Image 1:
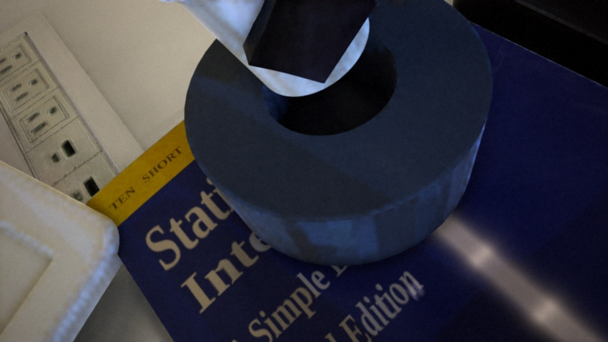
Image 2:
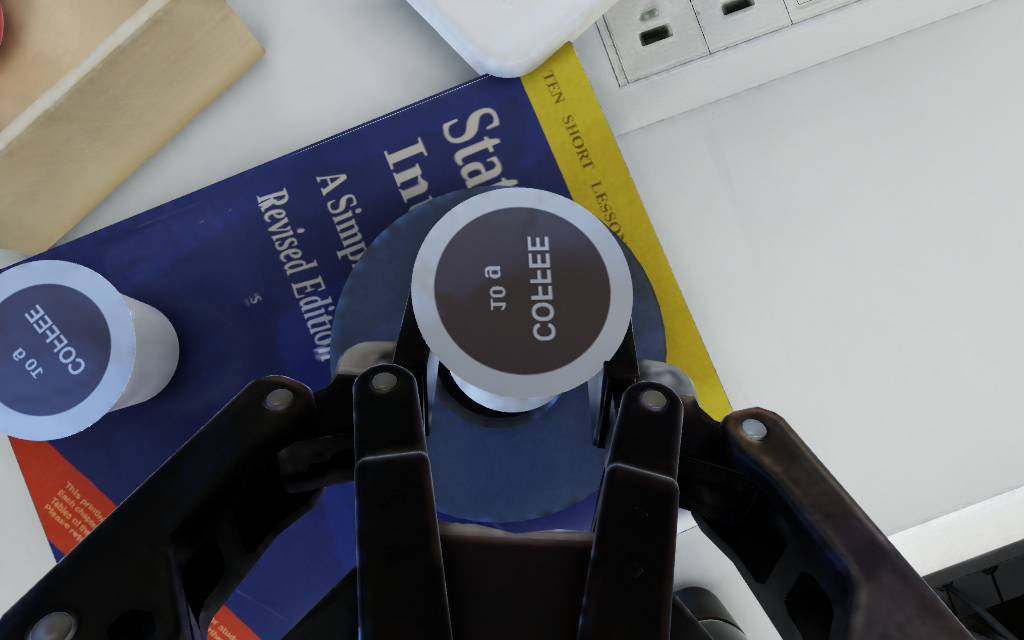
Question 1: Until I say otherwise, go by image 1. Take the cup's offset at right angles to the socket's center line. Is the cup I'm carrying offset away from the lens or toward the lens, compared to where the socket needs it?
It's offset away from the lens.
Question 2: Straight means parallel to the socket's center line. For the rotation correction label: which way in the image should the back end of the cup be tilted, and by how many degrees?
Right, 16.0°
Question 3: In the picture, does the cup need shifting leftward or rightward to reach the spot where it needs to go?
It needs shifting rightward.
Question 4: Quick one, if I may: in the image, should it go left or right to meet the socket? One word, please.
right
